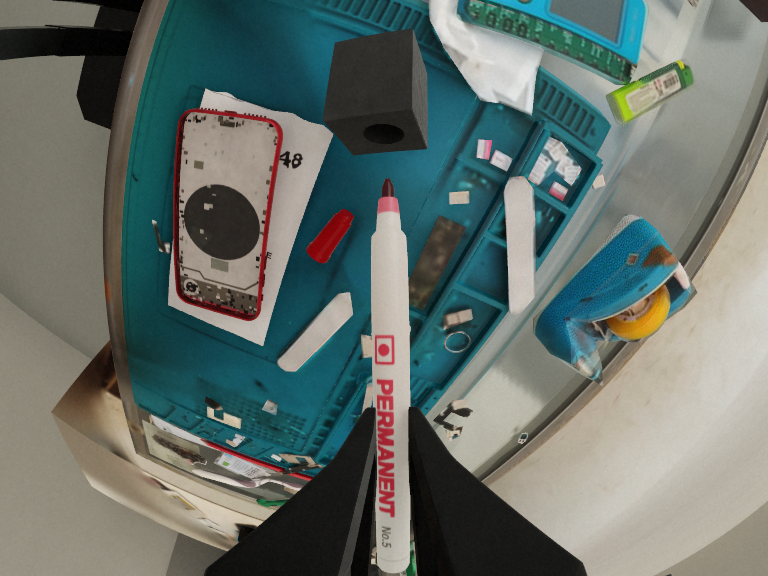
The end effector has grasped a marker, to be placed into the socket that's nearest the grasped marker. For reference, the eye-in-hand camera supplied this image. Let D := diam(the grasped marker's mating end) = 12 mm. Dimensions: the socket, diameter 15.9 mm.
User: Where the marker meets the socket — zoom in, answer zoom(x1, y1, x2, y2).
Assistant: zoom(260, 60, 520, 320)
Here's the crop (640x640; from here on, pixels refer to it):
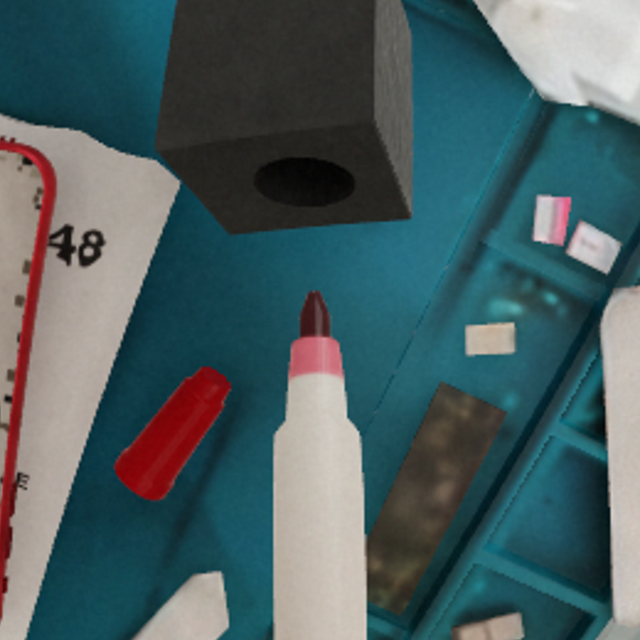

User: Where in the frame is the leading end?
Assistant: [314, 290]

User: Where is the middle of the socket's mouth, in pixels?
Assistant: [304, 183]

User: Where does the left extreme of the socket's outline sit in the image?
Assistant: [253, 181]

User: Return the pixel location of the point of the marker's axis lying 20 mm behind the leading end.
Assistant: [316, 423]

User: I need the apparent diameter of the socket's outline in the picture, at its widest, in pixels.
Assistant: 103

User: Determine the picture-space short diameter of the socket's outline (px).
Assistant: 50

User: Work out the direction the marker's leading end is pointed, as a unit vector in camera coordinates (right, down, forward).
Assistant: [-0.02, -0.99, 0.11]

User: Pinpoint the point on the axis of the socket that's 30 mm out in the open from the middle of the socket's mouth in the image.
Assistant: [294, 361]

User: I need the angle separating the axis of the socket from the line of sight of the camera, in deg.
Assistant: 60.1

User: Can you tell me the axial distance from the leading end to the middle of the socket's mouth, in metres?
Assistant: 0.0205

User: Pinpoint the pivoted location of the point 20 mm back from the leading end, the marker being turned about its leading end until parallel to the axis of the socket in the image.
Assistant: [307, 424]

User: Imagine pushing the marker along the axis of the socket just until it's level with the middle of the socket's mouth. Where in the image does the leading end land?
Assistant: [320, 169]

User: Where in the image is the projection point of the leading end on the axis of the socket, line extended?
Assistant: [297, 301]

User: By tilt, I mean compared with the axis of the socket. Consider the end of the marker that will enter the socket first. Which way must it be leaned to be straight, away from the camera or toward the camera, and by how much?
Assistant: Toward the camera, 2.2°

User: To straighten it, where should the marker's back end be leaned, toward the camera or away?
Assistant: It should be leaned away from the camera.

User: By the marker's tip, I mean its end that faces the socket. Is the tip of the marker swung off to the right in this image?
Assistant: No.

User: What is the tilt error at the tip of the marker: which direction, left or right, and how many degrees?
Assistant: Left, 3.5°

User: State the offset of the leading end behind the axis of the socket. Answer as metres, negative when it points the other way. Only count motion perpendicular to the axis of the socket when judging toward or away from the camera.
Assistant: -0.0046

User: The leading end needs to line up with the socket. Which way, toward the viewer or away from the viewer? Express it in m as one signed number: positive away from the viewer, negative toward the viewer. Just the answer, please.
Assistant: 0.0046
